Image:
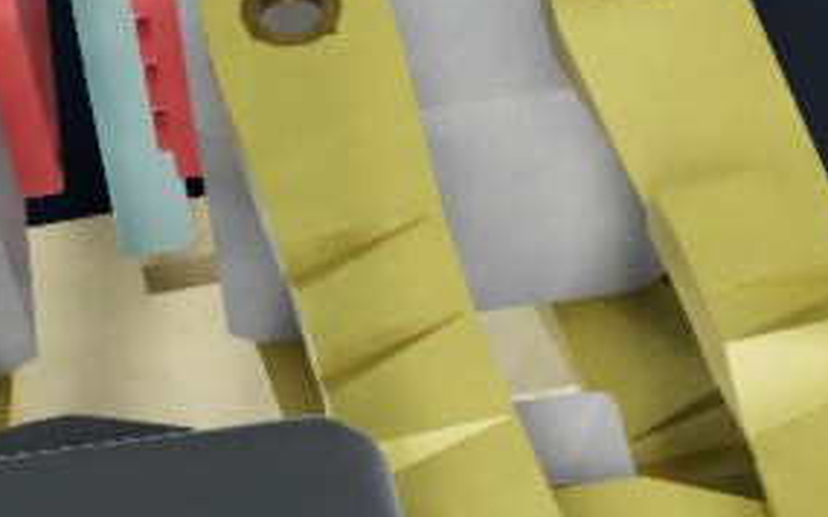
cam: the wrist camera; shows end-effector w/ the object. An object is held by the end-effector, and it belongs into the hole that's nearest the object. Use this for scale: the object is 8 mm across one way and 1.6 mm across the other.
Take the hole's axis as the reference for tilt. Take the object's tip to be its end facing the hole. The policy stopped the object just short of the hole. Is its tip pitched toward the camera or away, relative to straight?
Its tip is pitched toward the camera.

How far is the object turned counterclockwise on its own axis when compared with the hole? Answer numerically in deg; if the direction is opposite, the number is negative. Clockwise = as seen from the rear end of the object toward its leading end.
0

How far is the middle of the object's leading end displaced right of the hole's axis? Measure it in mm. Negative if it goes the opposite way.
-2.0

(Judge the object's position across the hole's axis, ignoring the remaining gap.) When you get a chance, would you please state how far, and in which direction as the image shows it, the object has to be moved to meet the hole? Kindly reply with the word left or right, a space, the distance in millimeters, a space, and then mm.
right 2.0 mm

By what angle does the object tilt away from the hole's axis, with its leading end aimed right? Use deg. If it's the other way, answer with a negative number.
-6

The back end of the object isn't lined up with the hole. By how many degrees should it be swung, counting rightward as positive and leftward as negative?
-6°

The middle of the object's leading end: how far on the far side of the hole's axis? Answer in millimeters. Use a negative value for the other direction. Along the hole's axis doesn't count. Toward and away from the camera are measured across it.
-3.0

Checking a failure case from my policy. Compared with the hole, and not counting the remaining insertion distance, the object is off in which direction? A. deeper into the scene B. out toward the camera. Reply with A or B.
B
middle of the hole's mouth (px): (185, 274)
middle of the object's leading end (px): (158, 248)
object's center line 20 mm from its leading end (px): (133, 112)
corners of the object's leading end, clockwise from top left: (121, 248), (194, 238), (195, 248), (122, 258)
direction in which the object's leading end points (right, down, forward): [0.17, 0.76, 0.63]
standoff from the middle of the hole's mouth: 11.0 mm
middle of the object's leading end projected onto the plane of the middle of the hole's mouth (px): (175, 300)
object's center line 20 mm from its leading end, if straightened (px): (123, 144)
